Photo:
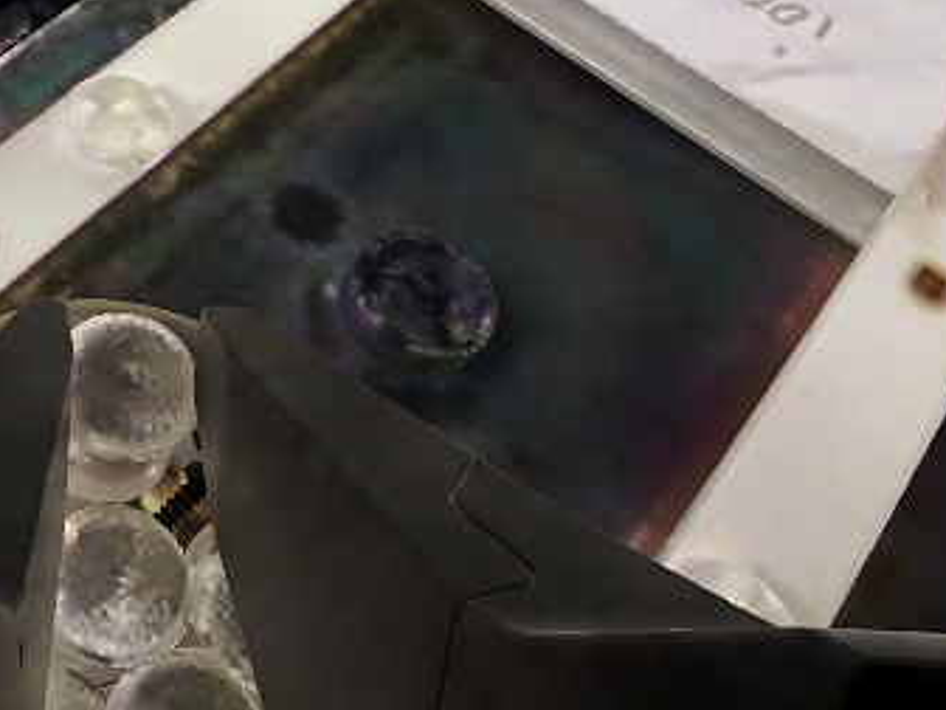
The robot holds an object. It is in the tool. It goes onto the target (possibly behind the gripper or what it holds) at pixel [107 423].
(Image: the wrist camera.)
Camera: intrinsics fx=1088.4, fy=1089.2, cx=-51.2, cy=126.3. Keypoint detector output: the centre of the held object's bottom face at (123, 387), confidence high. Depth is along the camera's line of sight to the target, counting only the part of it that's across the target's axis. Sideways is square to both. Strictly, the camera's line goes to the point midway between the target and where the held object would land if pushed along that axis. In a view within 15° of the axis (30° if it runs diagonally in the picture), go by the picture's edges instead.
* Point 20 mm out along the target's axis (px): (139, 349)
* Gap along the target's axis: 10.3 mm
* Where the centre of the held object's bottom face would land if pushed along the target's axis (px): (107, 423)
